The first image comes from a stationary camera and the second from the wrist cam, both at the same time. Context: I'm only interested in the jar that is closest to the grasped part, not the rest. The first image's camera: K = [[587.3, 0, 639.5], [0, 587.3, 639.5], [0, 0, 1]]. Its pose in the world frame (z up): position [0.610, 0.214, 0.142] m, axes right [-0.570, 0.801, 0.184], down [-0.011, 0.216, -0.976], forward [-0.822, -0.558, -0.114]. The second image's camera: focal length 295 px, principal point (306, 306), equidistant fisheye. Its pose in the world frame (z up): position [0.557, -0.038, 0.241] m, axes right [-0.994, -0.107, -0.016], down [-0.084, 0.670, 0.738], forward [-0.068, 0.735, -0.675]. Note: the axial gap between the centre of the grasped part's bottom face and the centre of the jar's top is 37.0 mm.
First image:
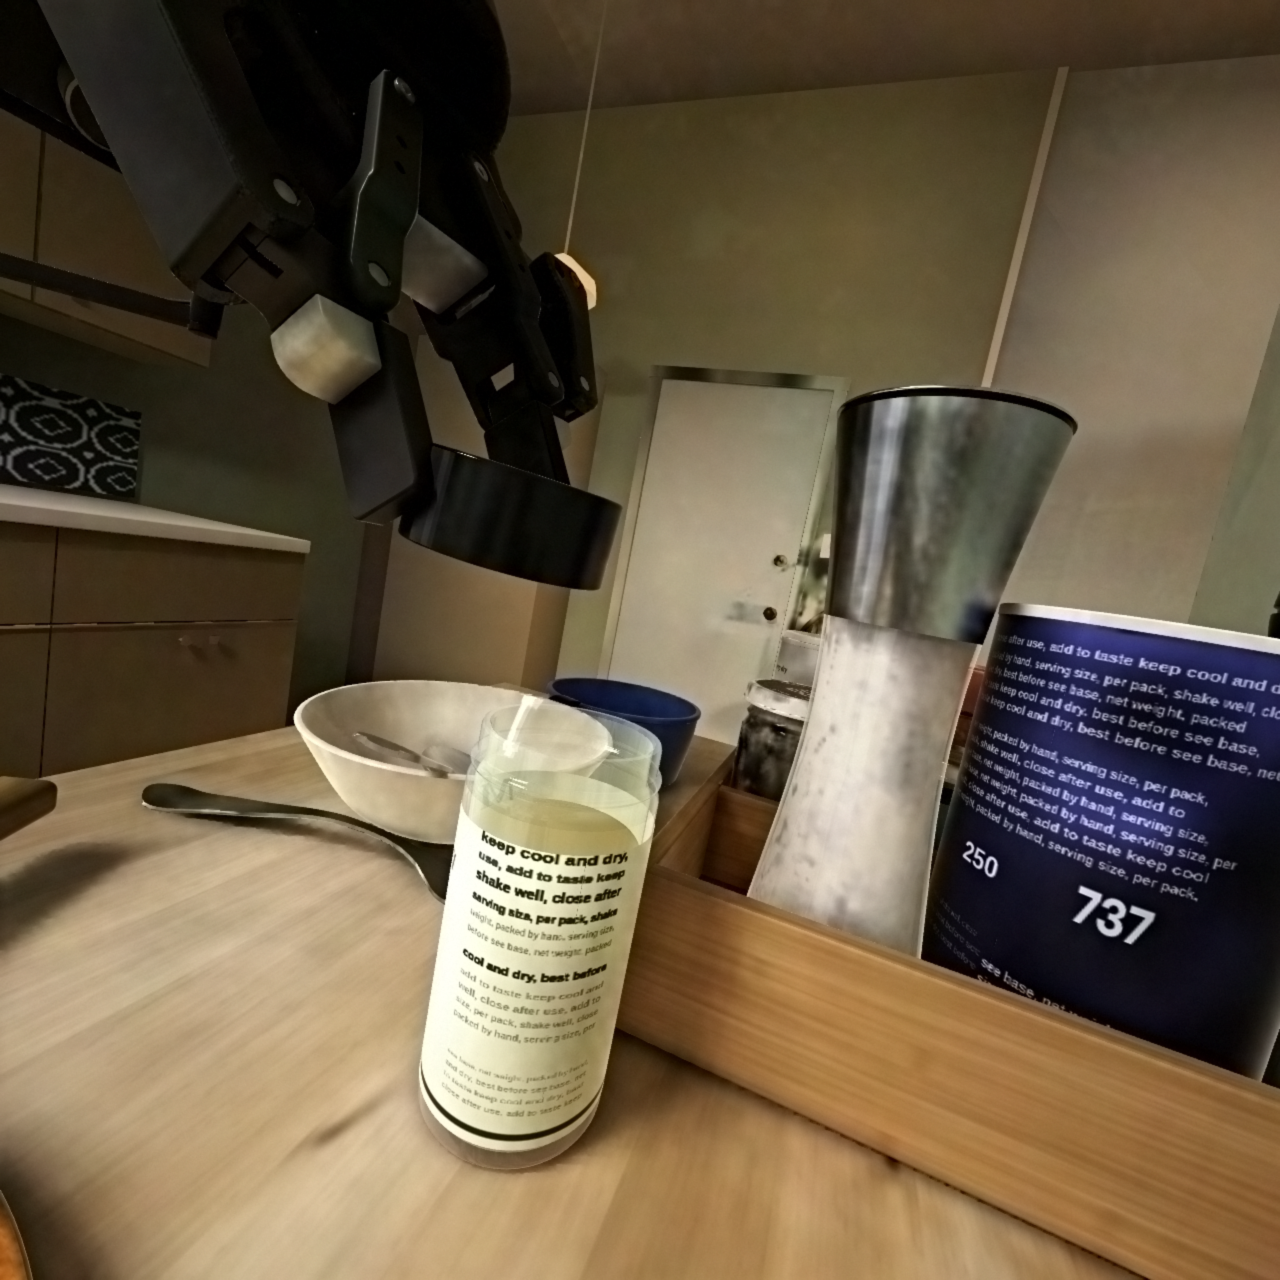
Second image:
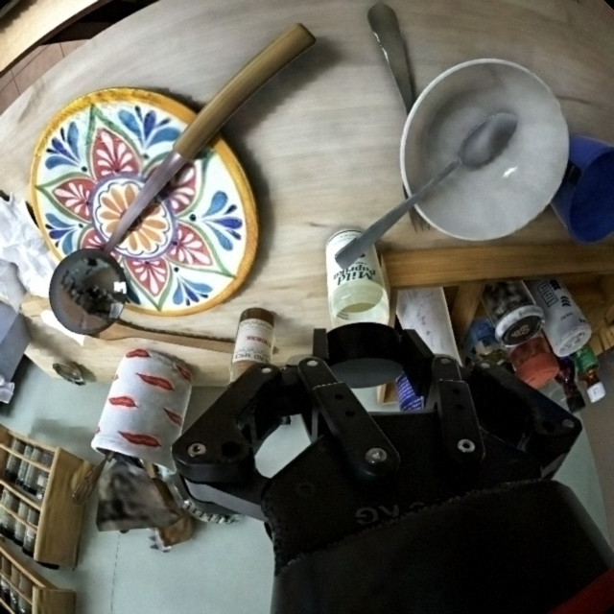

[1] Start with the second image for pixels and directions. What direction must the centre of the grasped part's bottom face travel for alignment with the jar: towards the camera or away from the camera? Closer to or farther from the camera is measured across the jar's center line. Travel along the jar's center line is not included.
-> Away
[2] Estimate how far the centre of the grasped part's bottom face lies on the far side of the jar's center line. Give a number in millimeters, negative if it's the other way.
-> -25
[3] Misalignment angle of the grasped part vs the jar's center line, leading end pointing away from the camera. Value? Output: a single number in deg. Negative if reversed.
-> -7
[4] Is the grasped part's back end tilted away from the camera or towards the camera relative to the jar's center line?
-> Away
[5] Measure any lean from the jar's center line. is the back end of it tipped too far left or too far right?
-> left
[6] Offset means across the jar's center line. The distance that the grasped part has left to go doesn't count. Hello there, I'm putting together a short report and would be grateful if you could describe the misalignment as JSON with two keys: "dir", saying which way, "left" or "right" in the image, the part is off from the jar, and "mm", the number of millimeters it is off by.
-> {"dir": "left", "mm": 2}
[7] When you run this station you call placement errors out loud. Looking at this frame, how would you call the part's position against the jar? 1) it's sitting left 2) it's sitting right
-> 1
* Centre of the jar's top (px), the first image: (574, 729)
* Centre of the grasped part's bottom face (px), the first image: (504, 559)
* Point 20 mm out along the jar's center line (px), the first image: (588, 648)
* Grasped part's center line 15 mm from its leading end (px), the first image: (519, 499)
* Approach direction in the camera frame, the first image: [-0.18, 0.98, 0.11]
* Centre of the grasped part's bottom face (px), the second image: (360, 343)
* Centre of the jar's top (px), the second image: (360, 321)
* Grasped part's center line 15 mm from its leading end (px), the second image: (362, 365)
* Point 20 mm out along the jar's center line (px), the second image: (363, 343)
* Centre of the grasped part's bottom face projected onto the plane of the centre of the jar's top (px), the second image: (354, 299)
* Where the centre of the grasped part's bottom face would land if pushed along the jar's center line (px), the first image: (480, 706)
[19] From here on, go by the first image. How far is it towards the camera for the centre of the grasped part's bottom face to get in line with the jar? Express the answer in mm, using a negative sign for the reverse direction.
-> 9
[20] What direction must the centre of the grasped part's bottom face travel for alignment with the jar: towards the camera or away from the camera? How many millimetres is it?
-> 9 mm towards
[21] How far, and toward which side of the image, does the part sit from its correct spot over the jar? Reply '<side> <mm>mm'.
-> left 23mm
